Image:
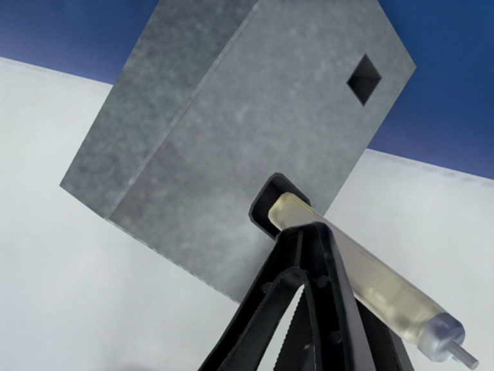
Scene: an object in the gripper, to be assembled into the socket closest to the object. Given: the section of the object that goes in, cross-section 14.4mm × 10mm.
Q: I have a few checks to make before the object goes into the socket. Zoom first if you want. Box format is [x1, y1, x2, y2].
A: [200, 90, 470, 360]
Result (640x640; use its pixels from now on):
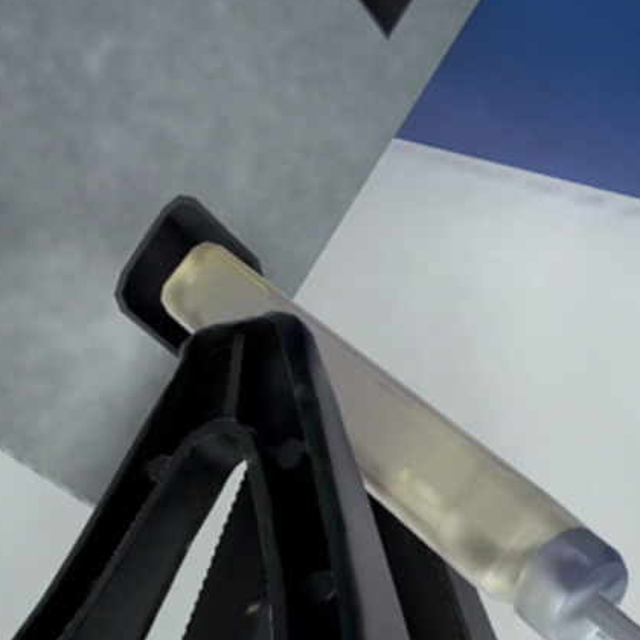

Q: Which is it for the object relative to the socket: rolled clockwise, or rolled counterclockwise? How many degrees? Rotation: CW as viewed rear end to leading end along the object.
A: 3° counterclockwise

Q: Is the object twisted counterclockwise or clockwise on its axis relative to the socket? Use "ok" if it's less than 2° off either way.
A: Counterclockwise

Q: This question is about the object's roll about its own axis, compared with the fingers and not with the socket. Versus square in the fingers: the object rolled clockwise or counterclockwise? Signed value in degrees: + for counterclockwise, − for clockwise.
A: -1

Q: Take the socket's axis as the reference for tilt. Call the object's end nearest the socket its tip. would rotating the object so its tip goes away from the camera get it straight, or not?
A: no

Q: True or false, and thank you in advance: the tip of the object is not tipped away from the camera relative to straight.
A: False

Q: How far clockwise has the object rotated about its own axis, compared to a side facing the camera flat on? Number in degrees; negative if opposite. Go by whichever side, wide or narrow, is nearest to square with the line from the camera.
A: -1

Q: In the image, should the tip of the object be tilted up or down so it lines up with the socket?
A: down

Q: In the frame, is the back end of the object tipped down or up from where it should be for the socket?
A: down

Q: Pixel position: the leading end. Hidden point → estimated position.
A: (207, 288)

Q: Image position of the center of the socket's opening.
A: (192, 284)

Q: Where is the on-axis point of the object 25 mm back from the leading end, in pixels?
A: (334, 392)

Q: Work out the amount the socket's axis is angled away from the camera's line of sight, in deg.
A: 44

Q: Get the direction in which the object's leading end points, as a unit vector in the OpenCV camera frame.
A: [-0.47, -0.40, 0.79]

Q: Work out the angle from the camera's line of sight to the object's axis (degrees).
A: 44

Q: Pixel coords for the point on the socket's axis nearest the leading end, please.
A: (207, 290)

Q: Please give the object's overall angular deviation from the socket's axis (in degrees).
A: 12
